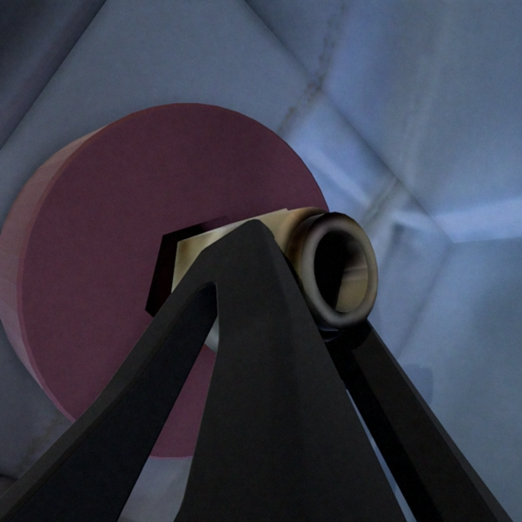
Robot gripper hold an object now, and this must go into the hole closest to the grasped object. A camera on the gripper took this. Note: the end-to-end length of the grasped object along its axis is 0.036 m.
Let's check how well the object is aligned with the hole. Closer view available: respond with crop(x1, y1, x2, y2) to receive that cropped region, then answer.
crop(100, 180, 410, 490)
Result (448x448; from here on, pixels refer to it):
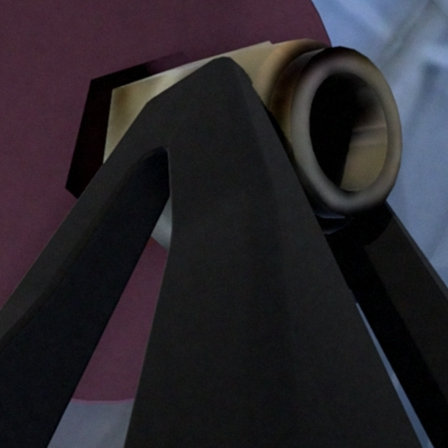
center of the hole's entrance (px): [159, 150]
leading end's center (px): [176, 154]
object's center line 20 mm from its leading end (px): [263, 142]
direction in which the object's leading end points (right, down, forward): [-0.66, 0.12, 0.74]
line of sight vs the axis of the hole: 30°
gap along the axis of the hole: 6.0 mm
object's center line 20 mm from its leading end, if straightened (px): [250, 170]
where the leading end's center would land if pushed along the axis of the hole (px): [158, 150]
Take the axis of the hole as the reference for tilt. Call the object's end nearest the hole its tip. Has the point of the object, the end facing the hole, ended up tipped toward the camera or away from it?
Toward the camera
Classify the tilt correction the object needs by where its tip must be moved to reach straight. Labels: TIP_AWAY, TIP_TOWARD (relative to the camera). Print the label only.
TIP_AWAY
